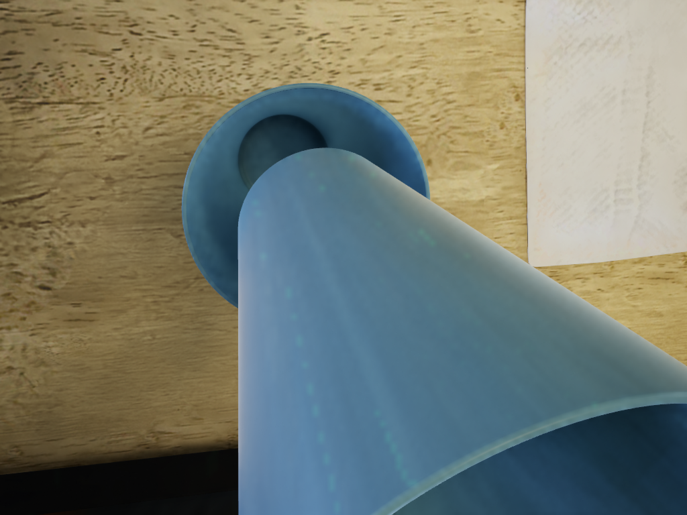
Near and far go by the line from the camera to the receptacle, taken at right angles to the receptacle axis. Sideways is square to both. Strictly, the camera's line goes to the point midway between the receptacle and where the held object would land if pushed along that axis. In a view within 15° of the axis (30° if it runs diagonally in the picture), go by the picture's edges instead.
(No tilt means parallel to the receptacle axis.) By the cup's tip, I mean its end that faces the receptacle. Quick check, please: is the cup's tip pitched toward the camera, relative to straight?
Yes
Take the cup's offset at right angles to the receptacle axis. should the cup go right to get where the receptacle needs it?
no
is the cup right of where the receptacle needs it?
yes
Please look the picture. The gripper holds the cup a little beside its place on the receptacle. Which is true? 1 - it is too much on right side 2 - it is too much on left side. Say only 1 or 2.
1
